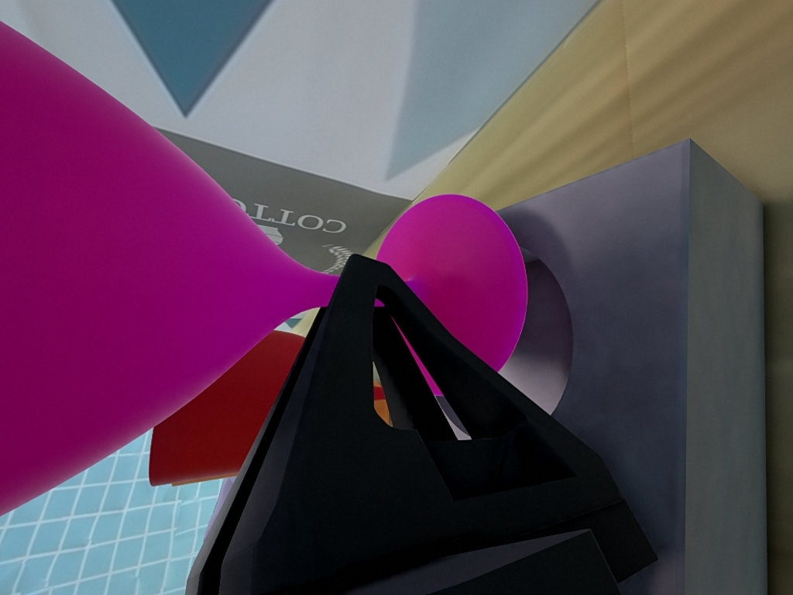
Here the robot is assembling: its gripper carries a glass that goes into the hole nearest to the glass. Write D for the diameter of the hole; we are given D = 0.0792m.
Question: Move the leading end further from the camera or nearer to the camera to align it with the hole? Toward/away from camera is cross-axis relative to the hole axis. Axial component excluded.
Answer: Nearer

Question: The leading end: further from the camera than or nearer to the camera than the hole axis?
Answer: Further

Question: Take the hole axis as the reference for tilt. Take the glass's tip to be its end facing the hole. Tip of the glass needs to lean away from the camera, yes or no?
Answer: No

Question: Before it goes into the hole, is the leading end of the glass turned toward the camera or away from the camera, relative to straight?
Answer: away

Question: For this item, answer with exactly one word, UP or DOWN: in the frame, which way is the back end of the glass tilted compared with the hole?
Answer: DOWN

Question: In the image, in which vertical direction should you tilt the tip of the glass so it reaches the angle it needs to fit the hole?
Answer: Down

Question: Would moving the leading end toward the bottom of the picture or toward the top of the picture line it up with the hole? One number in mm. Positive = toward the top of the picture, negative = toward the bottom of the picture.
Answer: -14.7

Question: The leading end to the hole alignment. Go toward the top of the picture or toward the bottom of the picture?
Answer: Down

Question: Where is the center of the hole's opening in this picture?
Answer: (478, 338)

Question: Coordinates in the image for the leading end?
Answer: (432, 294)

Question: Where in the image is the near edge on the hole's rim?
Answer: (572, 357)

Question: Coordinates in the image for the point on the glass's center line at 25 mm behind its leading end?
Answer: (382, 292)

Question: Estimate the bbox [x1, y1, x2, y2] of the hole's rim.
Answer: [425, 242, 573, 444]

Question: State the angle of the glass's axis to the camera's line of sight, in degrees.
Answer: 41

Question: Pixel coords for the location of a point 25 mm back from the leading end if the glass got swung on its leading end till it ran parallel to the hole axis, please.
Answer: (374, 285)

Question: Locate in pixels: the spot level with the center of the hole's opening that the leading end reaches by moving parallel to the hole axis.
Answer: (477, 302)
